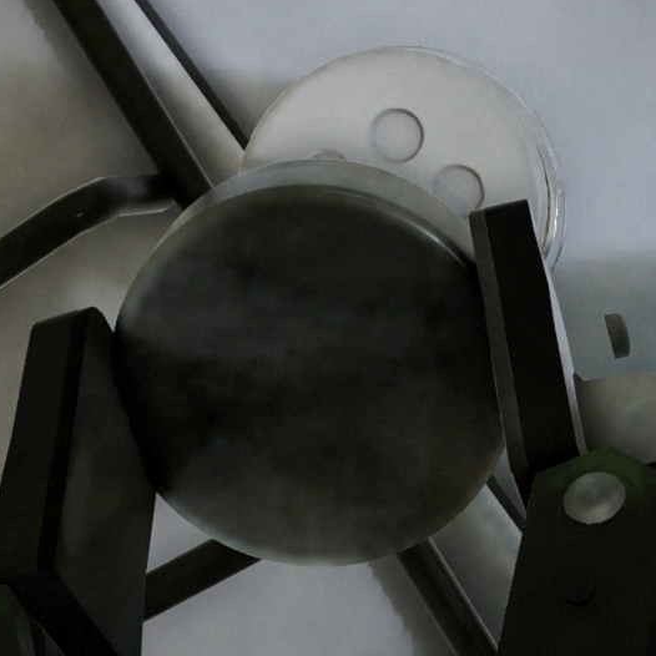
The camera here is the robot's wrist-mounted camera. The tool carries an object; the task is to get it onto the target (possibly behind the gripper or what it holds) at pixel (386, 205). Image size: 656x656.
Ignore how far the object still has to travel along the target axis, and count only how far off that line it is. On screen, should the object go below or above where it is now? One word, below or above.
above
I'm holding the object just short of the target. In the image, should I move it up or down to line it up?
up
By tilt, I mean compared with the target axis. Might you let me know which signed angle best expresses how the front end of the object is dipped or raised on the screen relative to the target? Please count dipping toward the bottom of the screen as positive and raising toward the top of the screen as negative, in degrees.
-16°
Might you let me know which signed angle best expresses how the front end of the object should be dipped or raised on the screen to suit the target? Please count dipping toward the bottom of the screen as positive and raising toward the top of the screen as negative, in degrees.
+16°
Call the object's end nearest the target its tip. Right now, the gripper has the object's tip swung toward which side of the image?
Left
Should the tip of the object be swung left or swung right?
It should be swung right.
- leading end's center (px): (321, 343)
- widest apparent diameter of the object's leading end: 381 px
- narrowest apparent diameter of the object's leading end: 355 px
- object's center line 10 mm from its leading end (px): (313, 374)
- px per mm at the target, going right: 8.1
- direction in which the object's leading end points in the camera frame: [0.11, -0.31, 0.94]
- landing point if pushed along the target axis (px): (333, 338)
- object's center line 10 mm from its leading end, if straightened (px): (306, 350)
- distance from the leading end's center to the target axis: 18 mm
